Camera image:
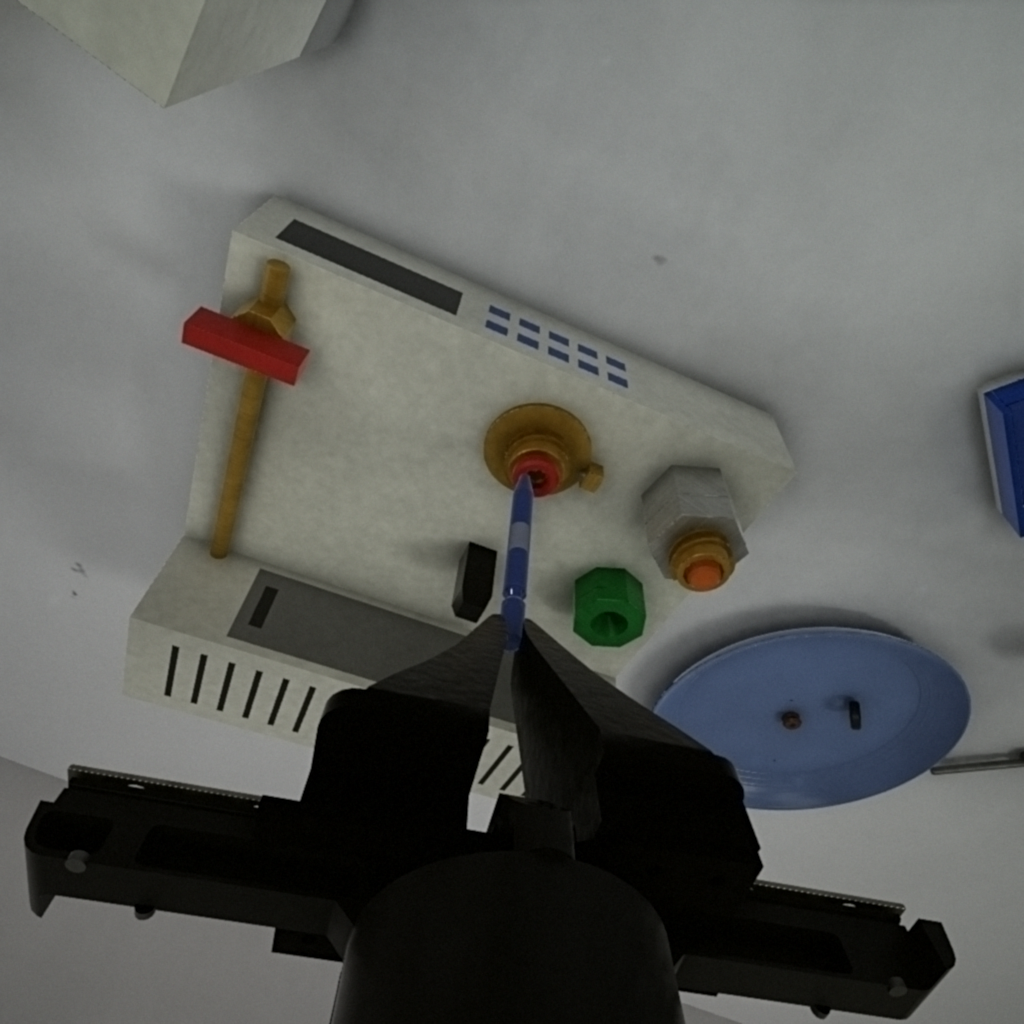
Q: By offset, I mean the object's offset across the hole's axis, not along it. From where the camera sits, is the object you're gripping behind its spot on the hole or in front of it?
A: In front

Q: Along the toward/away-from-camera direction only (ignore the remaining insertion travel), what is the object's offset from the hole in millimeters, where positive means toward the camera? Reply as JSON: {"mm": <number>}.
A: {"mm": 3.4}

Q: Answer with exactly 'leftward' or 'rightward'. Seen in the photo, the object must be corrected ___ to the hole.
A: rightward

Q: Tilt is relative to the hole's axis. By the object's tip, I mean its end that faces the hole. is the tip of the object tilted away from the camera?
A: no

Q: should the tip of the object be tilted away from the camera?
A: yes

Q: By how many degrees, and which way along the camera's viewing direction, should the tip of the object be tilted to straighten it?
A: 4° away from the camera
